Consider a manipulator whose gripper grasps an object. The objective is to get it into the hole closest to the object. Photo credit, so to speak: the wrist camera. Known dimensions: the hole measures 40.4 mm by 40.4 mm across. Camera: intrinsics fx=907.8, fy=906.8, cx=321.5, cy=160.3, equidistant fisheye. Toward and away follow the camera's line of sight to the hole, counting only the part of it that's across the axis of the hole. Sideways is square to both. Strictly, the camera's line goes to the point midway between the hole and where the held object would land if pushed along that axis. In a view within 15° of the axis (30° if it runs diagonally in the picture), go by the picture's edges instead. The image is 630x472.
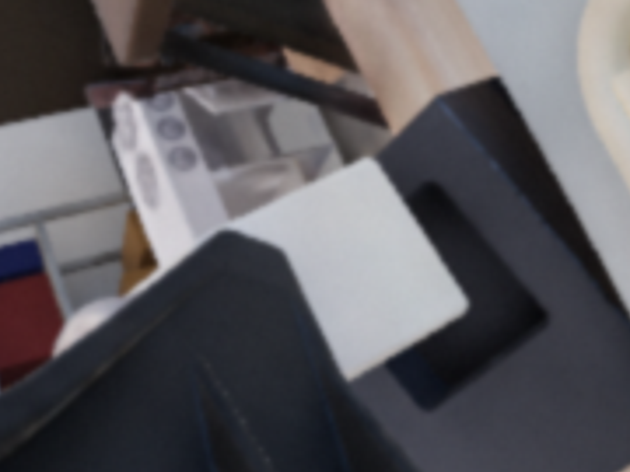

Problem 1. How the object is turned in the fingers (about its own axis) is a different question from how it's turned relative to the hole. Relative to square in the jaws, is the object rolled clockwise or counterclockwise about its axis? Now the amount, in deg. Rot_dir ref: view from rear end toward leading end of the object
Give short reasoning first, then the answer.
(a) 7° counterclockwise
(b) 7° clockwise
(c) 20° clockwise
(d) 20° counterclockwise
Across its leading end, its midline runs from (311, 199) to (404, 348)
Square in the fingers, that would run from (304, 205) to (412, 343)
So it's rolled about 7° clockwise
So: b
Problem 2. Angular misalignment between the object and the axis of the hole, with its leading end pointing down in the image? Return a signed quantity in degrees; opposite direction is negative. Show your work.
Leading end at (357, 273)
10 mm back along its center line: (333, 286)
If it were straight, that would be at (334, 288)
The difference has a component of 2.3 px up in the image
At about 5.16 px/mm, that's 2.3 / 5.16 = 0.4 mm
Its rear end leans asin(0.4 / 10) = 2° that way, so its leading end points down in the image
So: 2
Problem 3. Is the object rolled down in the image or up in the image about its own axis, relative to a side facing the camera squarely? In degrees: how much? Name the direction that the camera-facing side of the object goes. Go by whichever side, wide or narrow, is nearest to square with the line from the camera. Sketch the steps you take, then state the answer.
Across its leading end, its midline runs from (311, 199) to (404, 348)
Square to the camera, that would run from (316, 195) to (399, 351)
So it's rolled about 5° up in the image
So: Up, 5°
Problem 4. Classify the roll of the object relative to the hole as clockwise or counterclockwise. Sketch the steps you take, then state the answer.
Across its leading end, its midline runs from (311, 199) to (404, 348)
Matched to the hole, that would run from (304, 205) to (412, 342)
So it's rolled about 7° clockwise
So: Clockwise
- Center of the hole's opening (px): (429, 301)
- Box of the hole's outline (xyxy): [316, 175, 554, 415]
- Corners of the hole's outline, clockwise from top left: (316, 282), (431, 175), (554, 321), (426, 415)
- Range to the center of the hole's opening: 20.1 cm
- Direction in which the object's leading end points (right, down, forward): [0.50, -0.14, 0.86]
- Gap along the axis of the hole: 18.6 mm
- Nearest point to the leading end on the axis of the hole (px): (393, 331)
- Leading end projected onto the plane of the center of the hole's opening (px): (396, 248)
